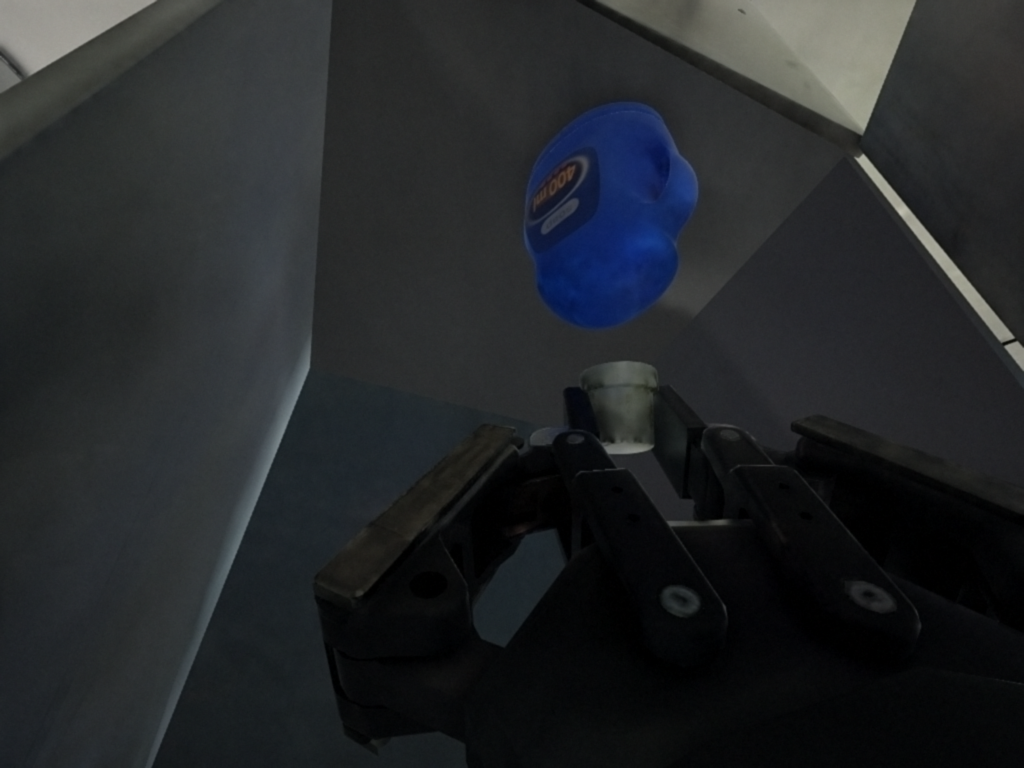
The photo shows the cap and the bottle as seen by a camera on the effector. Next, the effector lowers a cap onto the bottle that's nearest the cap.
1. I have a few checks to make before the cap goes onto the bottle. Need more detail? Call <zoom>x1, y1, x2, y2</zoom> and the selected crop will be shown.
<zoom>490, 270, 720, 500</zoom>
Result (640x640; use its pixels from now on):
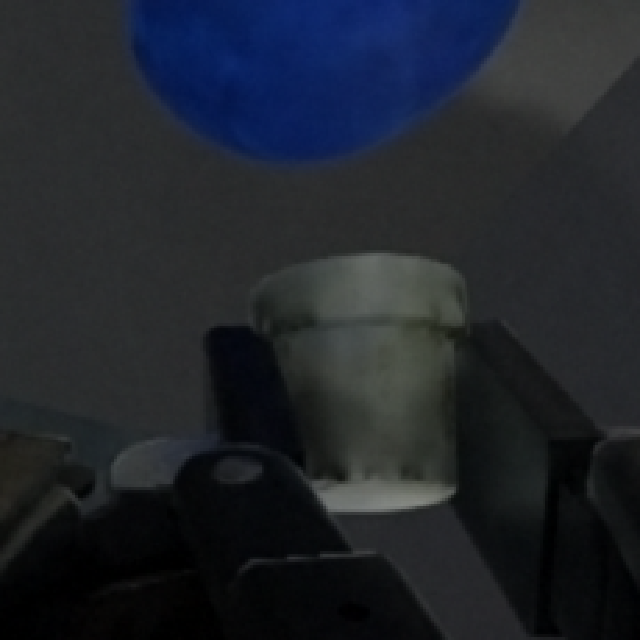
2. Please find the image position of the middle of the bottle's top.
(349, 105)
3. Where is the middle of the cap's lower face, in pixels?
(354, 292)
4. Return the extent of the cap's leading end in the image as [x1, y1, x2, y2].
[248, 252, 464, 326]
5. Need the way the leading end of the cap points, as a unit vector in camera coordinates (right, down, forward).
[0.00, -0.94, 0.33]
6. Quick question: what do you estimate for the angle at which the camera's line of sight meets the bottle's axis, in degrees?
44
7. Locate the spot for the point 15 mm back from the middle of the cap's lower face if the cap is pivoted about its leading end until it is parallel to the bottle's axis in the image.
(367, 394)
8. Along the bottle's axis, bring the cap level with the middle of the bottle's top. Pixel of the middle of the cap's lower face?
(334, 134)
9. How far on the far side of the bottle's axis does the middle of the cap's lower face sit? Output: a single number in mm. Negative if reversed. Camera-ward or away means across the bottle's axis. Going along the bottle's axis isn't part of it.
5
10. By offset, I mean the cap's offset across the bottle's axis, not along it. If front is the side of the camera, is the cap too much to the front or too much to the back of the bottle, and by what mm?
Too much to the back, 5 mm.
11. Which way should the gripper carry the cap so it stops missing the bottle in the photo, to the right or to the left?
It should carry it to the right.
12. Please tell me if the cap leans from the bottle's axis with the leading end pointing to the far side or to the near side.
Near side
